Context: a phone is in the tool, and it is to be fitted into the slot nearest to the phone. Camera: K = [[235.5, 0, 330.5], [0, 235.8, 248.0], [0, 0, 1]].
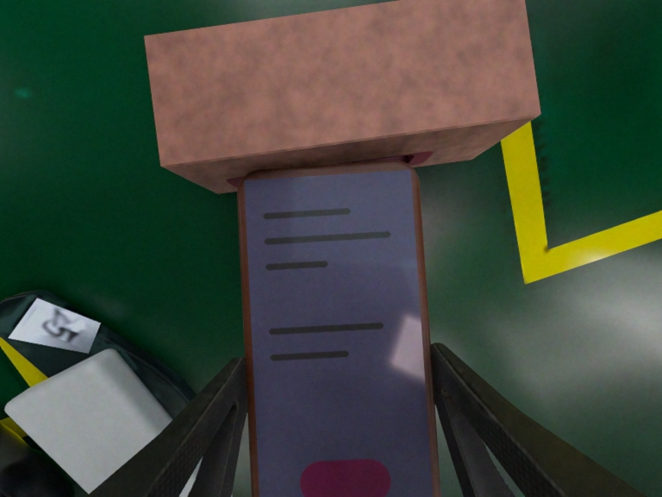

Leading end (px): (326, 167)
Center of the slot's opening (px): (329, 170)
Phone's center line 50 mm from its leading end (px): (333, 287)
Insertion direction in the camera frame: [-0.13, -0.99, 0.01]
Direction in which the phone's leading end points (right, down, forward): [-0.06, -1.00, 0.03]
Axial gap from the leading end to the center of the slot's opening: 2.9 mm
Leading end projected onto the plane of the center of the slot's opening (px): (325, 160)
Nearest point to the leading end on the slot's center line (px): (330, 177)
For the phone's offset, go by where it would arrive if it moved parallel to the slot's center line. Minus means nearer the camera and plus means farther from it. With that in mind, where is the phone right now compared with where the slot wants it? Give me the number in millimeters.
-14.1 mm
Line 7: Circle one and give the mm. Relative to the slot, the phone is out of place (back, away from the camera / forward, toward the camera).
Forward, toward the camera, 14.1 mm
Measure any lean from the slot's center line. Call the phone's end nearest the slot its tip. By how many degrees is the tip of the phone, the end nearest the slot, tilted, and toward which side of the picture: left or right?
4° to the right
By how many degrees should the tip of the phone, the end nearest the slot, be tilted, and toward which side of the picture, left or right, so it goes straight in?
4° to the left
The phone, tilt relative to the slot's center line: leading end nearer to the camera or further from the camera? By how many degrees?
Further, 1°
